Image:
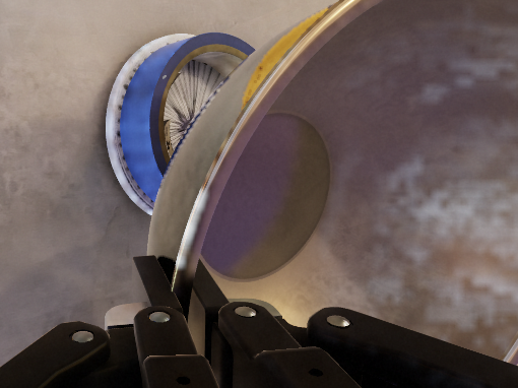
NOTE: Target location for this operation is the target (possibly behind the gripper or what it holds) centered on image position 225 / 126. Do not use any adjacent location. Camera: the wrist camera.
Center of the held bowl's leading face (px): [263, 198]
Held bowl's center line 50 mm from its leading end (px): [356, 237]
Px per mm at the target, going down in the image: 2.0
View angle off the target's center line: 45°
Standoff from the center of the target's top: 29.0 mm
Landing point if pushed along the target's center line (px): [218, 195]
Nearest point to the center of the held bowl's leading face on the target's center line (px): [270, 122]
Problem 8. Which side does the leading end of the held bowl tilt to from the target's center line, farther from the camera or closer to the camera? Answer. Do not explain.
Farther
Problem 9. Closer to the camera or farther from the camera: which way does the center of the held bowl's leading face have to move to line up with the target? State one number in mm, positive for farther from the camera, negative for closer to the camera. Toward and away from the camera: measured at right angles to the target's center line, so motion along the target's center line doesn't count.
4.5
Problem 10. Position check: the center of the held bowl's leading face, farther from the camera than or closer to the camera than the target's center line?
Closer
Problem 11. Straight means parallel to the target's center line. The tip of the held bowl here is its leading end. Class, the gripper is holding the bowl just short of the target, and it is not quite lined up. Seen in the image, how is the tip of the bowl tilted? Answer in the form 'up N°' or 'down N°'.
up 14°
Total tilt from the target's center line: 15°
